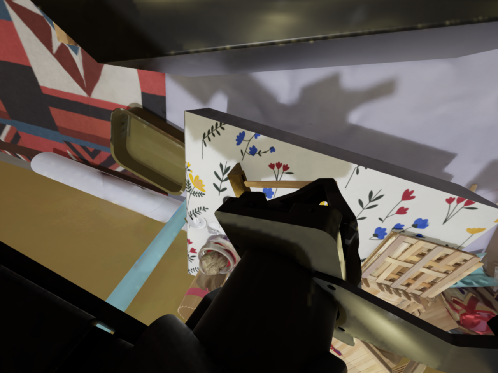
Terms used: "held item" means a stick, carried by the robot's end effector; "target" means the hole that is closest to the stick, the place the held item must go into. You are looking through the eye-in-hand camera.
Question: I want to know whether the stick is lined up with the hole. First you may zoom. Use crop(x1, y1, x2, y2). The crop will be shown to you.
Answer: crop(210, 130, 310, 230)
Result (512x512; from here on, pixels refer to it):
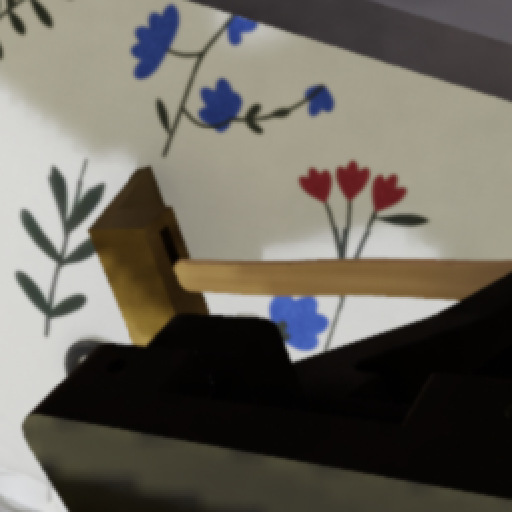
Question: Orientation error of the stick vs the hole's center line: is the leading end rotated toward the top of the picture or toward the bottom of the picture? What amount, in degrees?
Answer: 0°
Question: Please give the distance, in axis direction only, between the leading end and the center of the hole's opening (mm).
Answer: 5
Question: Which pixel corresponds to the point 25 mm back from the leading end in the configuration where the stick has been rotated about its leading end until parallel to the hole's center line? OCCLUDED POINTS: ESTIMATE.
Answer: [255, 276]
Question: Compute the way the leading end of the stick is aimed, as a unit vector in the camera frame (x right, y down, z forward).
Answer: [-0.77, -0.02, 0.64]
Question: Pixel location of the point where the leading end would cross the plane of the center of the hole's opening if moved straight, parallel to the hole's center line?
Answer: [165, 275]
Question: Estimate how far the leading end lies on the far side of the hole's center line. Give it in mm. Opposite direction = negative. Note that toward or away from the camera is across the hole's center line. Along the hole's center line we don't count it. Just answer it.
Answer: -2
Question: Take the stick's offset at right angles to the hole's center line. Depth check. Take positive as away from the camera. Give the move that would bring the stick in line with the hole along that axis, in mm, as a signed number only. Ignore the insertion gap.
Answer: +2
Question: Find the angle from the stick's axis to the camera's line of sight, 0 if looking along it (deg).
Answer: 49
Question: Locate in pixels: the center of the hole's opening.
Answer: [170, 246]
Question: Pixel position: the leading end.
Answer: [179, 275]
